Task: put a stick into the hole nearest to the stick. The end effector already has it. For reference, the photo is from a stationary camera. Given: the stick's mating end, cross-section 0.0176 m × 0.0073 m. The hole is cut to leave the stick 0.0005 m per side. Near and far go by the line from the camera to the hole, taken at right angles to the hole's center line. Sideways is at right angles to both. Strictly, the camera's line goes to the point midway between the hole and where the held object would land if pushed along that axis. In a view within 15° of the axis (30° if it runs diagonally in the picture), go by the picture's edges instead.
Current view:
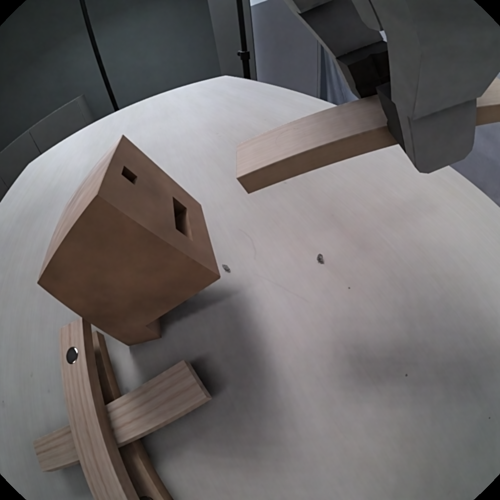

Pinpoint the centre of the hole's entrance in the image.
(182, 217)
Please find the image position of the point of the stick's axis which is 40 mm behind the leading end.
(366, 123)
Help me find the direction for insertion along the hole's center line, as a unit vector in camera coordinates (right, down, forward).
[-0.82, 0.54, 0.22]
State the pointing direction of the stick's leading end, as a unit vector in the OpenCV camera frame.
[-0.89, 0.26, 0.38]
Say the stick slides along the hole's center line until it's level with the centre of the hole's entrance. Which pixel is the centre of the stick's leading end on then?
(176, 217)
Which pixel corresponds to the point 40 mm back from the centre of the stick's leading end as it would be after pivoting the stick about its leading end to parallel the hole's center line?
(344, 103)
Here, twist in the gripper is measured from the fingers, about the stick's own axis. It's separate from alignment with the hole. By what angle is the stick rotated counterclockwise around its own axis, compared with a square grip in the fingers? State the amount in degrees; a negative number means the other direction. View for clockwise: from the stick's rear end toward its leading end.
-1.3
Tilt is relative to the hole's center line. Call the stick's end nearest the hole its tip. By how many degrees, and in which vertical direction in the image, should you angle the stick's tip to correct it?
11.6° down
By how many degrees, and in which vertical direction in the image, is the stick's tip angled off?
11.6° up
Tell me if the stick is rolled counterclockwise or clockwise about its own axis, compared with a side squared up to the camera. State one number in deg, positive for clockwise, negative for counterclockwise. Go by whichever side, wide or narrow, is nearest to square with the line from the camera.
-34.5
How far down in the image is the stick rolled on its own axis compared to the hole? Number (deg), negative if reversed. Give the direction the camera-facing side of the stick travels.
+0.3
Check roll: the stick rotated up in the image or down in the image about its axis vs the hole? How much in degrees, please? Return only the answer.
Down, 0.3°
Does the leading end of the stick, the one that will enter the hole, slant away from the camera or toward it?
away
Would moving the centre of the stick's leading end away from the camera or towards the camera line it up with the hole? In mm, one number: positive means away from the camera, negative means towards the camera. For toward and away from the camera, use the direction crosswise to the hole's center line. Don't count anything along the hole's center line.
+3.8
